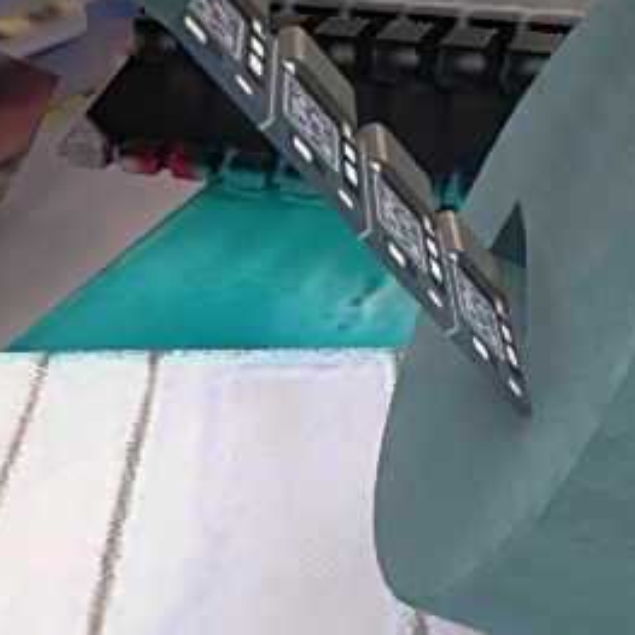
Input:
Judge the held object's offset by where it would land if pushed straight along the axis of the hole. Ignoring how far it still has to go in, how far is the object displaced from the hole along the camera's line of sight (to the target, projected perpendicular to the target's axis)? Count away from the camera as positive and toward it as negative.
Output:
-11.8 mm
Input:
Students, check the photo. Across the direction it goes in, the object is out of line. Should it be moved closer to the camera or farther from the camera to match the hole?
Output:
Farther
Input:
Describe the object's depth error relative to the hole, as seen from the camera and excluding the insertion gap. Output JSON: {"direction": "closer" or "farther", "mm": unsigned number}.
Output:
{"direction": "closer", "mm": 11.8}
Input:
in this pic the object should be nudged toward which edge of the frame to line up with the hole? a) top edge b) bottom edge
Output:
a
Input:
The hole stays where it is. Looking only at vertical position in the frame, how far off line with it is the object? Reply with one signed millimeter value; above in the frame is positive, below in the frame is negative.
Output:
-5.6 mm
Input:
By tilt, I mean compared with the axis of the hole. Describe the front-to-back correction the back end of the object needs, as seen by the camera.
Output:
Leaning away from the camera
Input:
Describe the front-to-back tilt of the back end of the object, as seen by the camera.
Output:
Leaning toward the camera
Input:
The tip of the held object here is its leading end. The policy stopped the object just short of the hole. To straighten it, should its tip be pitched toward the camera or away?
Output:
Its tip should be pitched toward the camera.
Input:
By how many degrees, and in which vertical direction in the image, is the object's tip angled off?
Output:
22° down
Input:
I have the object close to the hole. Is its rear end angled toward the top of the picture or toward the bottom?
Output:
Top
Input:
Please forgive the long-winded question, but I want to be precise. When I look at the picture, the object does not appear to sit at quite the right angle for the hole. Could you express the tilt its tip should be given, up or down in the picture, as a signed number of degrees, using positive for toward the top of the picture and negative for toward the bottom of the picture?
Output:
+22°
